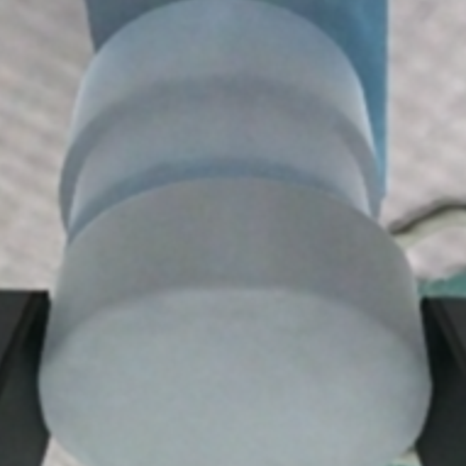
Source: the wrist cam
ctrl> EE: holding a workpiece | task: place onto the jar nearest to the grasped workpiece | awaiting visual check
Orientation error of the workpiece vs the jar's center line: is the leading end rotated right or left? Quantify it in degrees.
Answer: 1.2 degrees right
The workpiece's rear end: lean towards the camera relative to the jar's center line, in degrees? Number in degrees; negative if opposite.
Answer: -7.2
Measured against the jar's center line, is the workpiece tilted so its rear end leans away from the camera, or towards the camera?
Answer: away
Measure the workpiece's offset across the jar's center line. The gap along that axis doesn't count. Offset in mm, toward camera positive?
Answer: -0.9 mm
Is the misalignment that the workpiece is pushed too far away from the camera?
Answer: Yes
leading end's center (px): (235, 300)
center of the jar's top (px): (220, 280)
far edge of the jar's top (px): (221, 387)
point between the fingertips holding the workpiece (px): (234, 372)
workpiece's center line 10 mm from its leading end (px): (234, 359)
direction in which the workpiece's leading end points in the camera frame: [0.01, -0.68, 0.73]
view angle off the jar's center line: 43.3 degrees
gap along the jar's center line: 3.3 mm
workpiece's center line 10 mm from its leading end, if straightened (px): (236, 353)
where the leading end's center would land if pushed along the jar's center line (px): (235, 284)
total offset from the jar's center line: 2.3 mm
